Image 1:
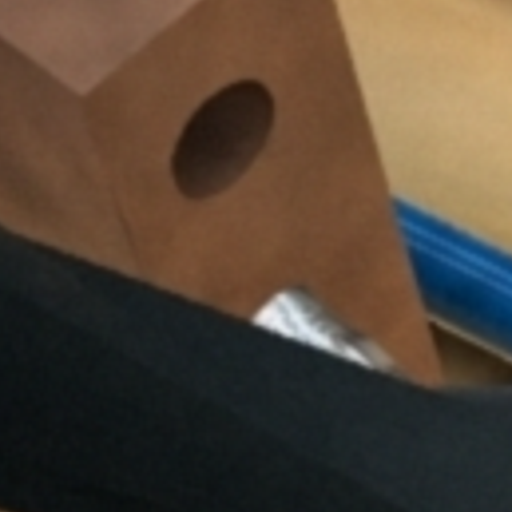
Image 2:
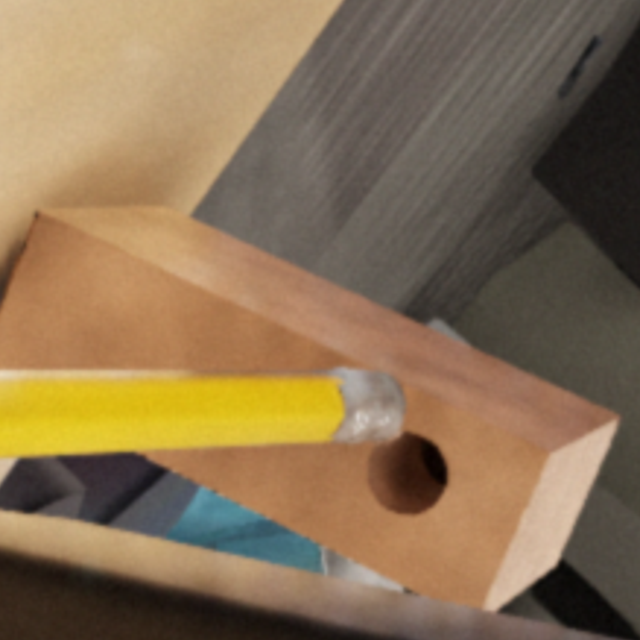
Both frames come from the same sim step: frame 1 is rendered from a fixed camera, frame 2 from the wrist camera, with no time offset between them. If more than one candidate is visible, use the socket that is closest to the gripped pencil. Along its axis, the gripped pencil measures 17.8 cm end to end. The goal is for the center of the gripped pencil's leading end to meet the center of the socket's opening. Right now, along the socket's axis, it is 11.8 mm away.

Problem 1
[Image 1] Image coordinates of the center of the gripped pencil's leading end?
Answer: x=270, y=330
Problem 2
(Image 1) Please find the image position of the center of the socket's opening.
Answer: x=222, y=140
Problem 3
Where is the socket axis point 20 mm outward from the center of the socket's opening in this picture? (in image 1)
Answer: x=420, y=286
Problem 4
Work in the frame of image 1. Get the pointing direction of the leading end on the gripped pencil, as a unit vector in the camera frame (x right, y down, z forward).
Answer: [-0.75, -0.62, 0.24]
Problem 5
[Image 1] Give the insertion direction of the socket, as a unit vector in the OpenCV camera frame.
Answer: [-0.73, -0.53, 0.43]
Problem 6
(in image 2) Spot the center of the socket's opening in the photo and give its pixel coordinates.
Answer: x=407, y=473
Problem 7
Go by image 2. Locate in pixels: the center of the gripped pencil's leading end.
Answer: x=373, y=405
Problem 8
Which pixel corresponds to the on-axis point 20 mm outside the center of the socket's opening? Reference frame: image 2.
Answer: x=362, y=492
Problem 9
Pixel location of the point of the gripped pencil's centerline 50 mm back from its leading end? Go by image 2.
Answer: x=138, y=411
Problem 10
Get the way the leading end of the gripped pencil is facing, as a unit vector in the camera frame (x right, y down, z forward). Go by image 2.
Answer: [0.55, 0.05, 0.83]
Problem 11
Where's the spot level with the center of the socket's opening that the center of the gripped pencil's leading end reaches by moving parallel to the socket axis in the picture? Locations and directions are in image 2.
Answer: x=399, y=397
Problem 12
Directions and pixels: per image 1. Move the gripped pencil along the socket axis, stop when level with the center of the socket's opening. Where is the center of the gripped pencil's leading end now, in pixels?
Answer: x=155, y=243
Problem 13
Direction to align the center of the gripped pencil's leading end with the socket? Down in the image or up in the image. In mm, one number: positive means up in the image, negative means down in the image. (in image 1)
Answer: 8.5
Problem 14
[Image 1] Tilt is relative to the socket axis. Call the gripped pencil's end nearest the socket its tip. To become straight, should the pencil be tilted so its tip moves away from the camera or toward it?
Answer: It should be tilted so its tip moves away from the camera.
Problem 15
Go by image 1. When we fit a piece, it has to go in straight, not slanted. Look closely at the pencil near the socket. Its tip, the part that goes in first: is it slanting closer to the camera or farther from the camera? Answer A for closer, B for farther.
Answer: A
